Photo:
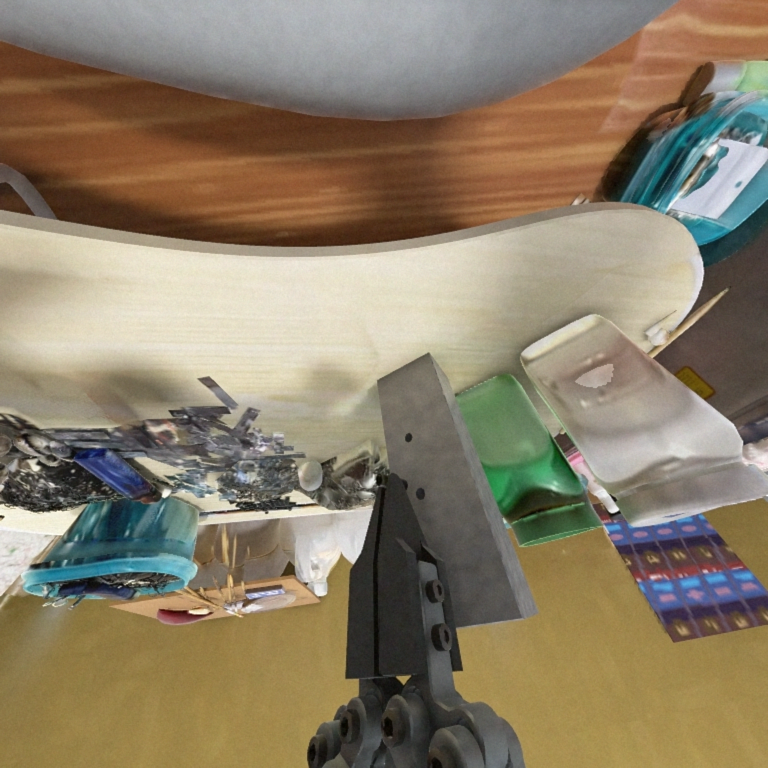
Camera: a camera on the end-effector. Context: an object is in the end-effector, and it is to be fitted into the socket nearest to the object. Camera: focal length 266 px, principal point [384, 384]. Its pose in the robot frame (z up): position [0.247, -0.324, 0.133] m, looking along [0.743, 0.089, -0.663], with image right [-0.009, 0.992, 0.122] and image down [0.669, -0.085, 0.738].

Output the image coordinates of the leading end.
[404, 485]

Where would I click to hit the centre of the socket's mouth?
[420, 493]

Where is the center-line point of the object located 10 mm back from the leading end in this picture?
[389, 481]

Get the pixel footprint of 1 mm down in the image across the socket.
2.1

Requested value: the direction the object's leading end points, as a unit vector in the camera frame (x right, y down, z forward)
[0.69, 0.38, 0.62]

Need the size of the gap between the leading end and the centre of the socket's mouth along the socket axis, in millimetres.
16.6

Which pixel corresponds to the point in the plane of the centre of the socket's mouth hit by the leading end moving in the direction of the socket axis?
[420, 493]

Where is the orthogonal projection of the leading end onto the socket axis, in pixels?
[404, 485]

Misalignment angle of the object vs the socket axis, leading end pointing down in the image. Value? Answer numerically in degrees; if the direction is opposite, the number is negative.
-10

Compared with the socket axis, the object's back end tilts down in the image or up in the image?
down

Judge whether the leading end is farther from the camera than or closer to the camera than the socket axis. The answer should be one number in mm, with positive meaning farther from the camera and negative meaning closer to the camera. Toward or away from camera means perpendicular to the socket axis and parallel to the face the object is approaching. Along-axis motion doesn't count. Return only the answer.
-0.1

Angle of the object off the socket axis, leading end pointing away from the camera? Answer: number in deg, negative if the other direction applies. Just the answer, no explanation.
-7

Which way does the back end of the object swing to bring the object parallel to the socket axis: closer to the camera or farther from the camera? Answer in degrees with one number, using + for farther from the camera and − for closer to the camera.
-7

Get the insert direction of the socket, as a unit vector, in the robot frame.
[0.83, 0.55, 0.00]

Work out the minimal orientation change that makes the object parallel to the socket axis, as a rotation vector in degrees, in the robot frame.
[1, -2, -12]

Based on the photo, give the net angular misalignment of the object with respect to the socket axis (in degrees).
12
